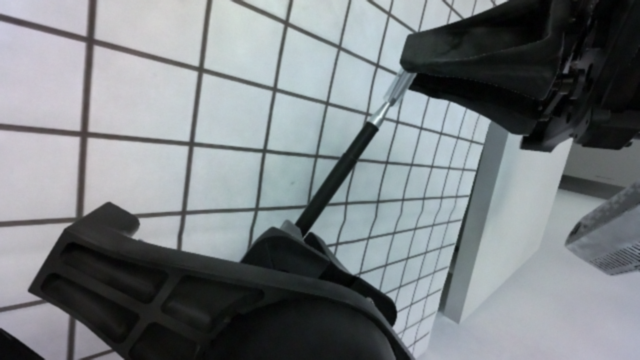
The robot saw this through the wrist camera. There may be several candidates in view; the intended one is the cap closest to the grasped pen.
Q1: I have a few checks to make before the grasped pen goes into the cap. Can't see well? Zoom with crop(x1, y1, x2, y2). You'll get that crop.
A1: crop(320, 60, 420, 160)
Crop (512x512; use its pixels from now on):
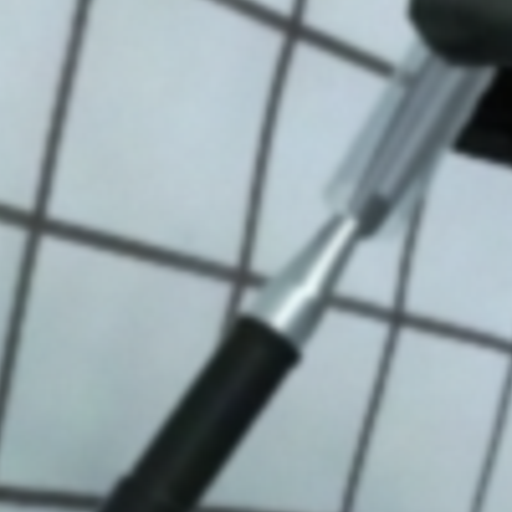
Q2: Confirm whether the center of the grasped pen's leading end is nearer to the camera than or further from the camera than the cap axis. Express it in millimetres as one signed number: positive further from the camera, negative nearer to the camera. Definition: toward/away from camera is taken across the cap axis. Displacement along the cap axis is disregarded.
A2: -2
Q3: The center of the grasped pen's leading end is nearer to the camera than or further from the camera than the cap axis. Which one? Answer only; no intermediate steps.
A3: nearer
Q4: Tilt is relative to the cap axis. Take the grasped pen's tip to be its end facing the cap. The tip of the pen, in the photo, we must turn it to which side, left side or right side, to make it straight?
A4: left
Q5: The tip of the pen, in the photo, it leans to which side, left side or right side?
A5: right
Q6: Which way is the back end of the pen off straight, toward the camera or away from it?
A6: Away from the camera, by 11°.
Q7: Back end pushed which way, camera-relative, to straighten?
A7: Toward the camera.
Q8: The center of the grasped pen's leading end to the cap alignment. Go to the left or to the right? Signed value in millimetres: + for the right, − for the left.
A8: +1
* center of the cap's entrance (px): (362, 211)
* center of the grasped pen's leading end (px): (350, 220)
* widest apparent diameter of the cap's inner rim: 81 px
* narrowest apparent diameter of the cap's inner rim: 42 px
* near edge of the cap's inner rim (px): (373, 192)
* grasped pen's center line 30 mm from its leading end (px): (192, 447)
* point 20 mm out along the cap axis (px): (276, 358)
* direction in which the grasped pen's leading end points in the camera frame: [0.57, -0.82, 0.00]
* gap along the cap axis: 3 mm
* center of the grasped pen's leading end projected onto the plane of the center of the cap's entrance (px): (362, 200)
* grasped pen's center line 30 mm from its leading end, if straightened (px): (217, 447)
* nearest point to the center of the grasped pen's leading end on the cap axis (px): (350, 231)
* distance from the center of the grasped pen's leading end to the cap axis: 2 mm
